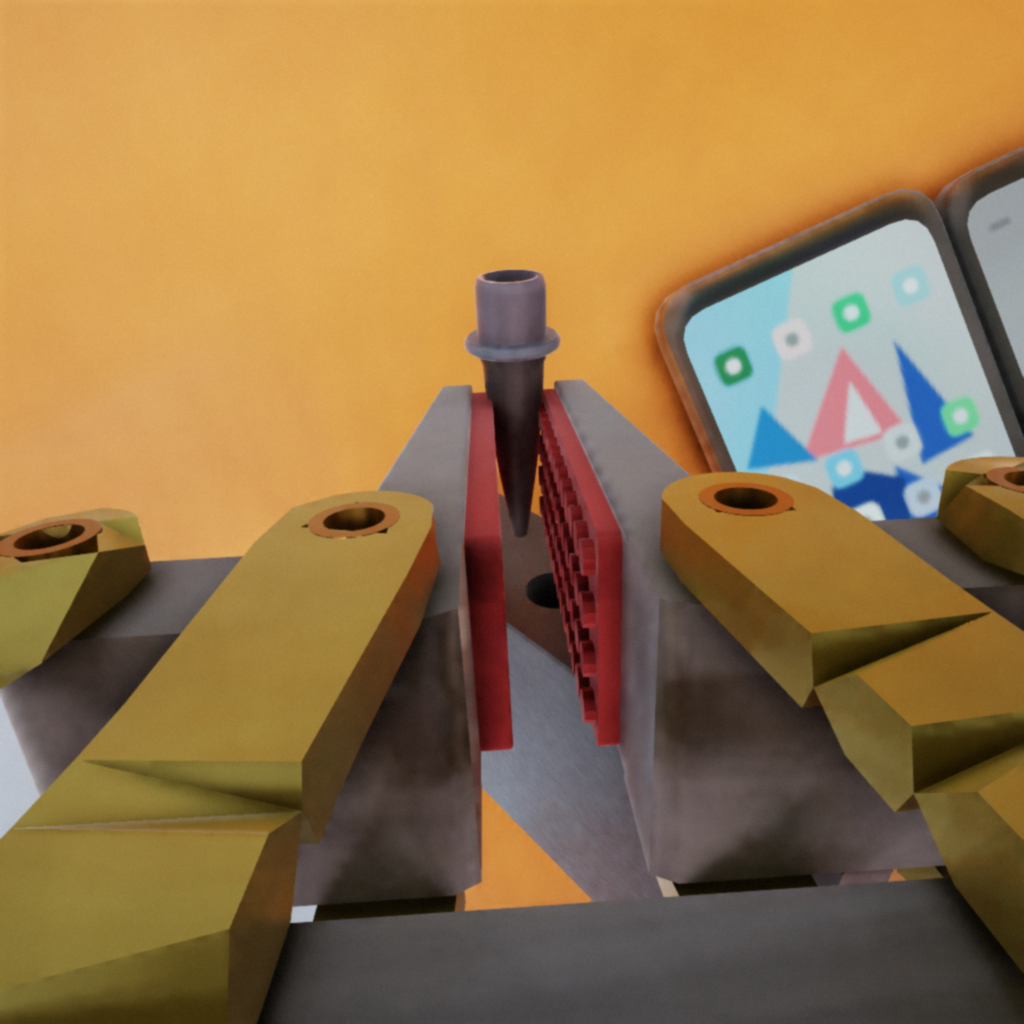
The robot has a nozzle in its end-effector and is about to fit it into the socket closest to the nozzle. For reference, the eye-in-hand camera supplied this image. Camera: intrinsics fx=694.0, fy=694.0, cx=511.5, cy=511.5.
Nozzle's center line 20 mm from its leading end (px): [515, 423]
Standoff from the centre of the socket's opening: 8.7 mm
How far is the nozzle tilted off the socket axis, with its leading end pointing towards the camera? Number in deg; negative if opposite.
0
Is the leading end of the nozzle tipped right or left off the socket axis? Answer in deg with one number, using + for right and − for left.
+1
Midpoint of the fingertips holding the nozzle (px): [517, 460]
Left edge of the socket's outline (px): [525, 590]
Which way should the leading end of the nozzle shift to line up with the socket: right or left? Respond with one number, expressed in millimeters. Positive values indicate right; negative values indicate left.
+5.7
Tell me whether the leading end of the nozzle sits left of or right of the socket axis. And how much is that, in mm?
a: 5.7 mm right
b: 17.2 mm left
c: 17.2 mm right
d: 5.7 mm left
d
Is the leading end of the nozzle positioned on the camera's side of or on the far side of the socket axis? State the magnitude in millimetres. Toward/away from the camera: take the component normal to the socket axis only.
3.6 mm to the far side
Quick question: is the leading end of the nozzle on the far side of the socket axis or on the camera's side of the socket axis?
Far side
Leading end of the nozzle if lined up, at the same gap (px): [555, 546]
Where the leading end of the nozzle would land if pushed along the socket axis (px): [521, 577]
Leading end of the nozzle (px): [520, 534]
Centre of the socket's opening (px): [554, 589]
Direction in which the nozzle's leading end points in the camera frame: [0.04, 0.86, 0.51]
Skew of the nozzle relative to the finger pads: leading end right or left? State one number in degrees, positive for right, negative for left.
0
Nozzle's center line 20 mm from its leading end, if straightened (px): [517, 423]
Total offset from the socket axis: 6.7 mm
